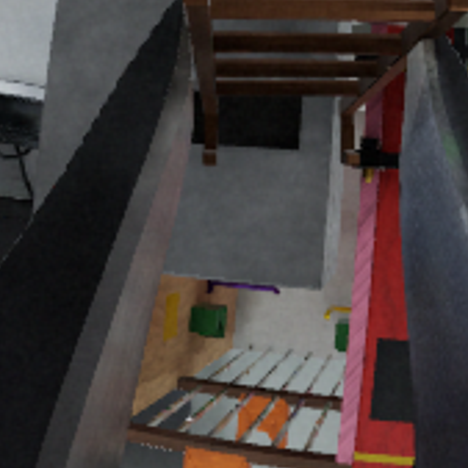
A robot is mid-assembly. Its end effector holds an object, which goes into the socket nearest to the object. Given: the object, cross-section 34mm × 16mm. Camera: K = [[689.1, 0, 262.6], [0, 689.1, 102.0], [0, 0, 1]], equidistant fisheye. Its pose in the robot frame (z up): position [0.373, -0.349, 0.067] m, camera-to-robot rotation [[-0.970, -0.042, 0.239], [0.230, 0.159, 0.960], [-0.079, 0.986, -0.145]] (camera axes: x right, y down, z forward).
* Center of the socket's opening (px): [229, 109]
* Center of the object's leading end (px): [278, 132]
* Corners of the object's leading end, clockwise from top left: [204, 98], [351, 99], [352, 164], [204, 164]
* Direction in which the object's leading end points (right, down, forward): [-0.05, 0.17, 0.98]
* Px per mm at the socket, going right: 3.9
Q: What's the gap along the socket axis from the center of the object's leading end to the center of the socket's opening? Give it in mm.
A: Can't tell exactly at this size: probably 6 to 24 mm. A closer look would settle it.
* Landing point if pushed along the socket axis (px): [286, 137]
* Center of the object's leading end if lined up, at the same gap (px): [218, 102]
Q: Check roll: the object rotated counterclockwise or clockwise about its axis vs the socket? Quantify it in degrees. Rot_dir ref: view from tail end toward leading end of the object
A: 5 degrees counterclockwise
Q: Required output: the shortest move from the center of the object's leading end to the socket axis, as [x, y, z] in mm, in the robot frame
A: [14.8, -0.8, -6.1]
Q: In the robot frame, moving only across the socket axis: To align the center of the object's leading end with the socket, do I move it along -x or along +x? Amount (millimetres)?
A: 14.8 mm +x
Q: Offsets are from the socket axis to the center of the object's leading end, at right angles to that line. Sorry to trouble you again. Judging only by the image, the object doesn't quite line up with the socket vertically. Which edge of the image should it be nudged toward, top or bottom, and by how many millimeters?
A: Top, 7.3 mm
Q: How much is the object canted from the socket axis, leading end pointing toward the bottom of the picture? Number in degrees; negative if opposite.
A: 1
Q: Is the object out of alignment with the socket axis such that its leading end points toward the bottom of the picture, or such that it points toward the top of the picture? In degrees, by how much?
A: 1 degree down
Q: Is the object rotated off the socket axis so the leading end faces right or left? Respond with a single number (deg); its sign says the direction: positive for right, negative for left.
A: -13
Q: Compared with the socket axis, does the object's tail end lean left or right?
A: Right
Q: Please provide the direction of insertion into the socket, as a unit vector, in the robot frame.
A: [0.06, 1.00, 0.00]
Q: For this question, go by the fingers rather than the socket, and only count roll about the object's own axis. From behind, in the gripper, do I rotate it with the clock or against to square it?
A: with
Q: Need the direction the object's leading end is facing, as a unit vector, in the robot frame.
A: [0.28, 0.96, 0.03]
